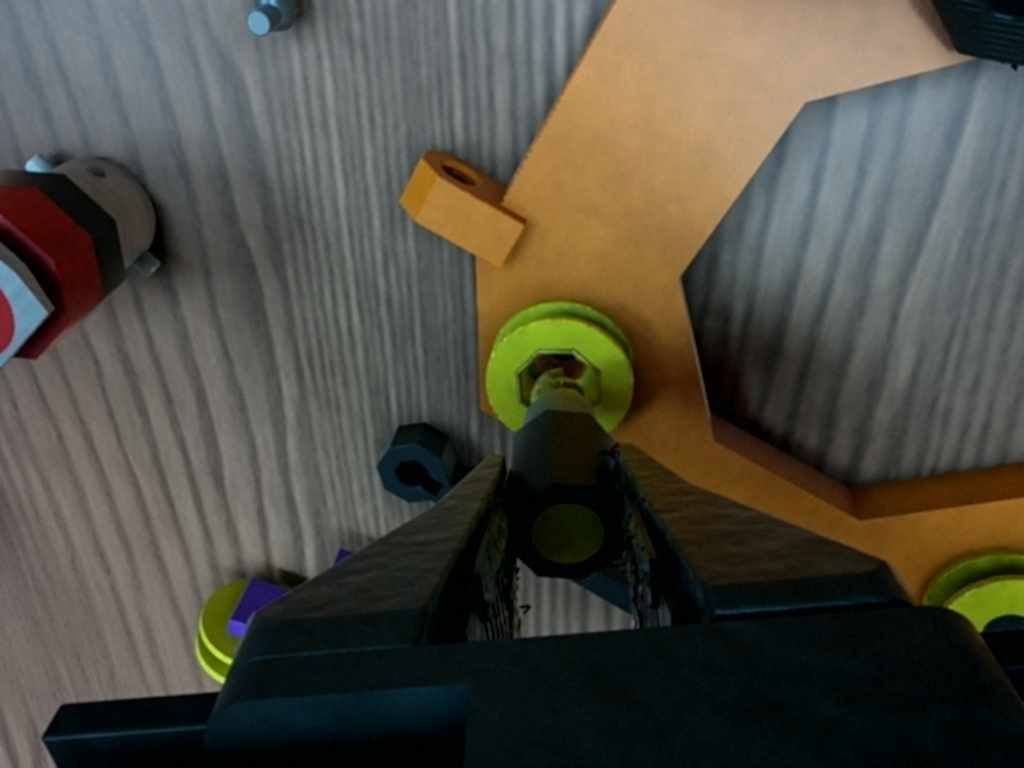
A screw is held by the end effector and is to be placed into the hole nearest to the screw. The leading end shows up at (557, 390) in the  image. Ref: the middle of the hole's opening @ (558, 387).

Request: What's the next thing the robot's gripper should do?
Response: Swing the screw's rear end 6 degrees left and 3 degrees away from the camera, pivoting on its leading end. Then guide it straight in.

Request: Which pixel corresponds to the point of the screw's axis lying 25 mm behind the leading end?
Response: (561, 447)

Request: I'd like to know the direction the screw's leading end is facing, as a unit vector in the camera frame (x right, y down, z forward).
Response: [0.01, -0.46, 0.89]

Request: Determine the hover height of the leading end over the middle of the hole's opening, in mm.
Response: 1.3

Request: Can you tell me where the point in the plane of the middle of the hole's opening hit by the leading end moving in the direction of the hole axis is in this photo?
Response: (558, 387)
